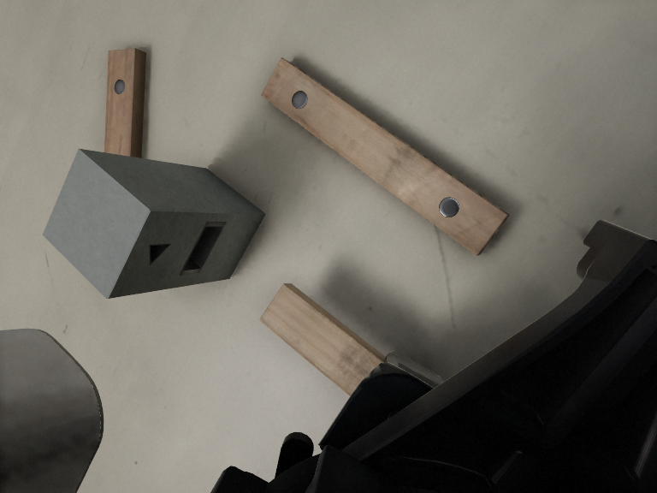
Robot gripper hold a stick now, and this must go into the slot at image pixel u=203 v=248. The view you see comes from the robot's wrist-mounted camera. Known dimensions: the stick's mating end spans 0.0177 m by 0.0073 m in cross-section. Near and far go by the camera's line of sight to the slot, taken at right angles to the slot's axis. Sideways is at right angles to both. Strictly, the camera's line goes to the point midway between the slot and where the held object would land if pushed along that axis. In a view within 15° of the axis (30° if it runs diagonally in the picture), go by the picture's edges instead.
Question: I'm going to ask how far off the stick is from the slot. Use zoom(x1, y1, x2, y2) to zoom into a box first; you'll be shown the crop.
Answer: zoom(120, 130, 390, 400)
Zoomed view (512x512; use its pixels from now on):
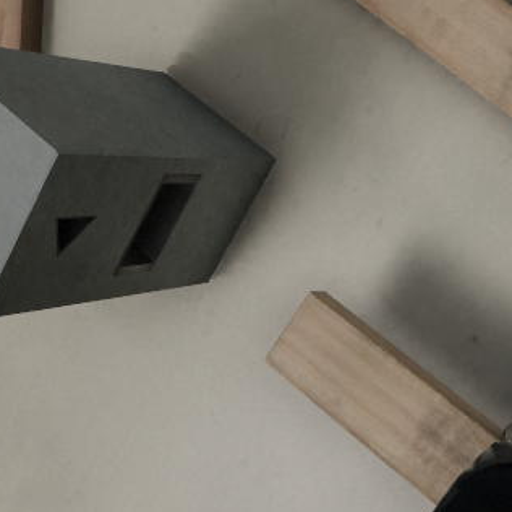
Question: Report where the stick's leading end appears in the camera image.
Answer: (293, 325)
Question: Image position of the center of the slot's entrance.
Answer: (157, 224)
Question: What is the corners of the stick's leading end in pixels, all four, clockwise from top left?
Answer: (308, 289), (323, 289), (278, 359), (262, 361)
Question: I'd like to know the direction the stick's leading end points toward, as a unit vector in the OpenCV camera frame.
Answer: [-0.77, -0.55, 0.33]
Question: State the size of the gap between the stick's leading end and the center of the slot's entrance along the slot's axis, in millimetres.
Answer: 33.1 mm
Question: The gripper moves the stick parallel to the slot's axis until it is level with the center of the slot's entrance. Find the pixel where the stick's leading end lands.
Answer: (182, 231)
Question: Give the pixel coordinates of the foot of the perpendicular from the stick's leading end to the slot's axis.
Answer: (272, 322)
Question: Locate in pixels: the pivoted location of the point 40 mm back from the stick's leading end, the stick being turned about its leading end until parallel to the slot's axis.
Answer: (444, 453)
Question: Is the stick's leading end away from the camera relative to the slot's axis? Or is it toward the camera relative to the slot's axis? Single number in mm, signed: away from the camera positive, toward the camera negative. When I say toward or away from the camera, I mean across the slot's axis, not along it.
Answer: 9.9
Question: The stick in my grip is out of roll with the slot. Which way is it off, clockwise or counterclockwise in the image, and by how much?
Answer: Clockwise, by 8°.
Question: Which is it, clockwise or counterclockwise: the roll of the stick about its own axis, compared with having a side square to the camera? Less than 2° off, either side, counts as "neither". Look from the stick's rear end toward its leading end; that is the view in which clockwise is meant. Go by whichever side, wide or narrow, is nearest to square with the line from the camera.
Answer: counterclockwise
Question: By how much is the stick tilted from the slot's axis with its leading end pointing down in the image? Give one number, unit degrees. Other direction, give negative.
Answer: 1
